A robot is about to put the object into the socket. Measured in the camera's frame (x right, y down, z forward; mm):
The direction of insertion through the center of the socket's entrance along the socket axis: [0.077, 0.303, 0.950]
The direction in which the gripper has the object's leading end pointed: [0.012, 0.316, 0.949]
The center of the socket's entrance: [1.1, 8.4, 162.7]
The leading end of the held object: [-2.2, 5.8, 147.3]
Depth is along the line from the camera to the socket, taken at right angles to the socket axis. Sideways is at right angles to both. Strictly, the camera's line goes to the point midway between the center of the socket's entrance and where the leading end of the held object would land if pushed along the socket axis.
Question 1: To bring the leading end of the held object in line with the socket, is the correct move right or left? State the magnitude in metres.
Right, 0.0027 m

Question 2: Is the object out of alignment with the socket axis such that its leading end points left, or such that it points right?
Left

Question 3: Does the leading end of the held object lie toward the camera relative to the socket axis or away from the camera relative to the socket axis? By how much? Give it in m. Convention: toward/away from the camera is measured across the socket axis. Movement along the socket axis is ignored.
Toward, 0.0015 m
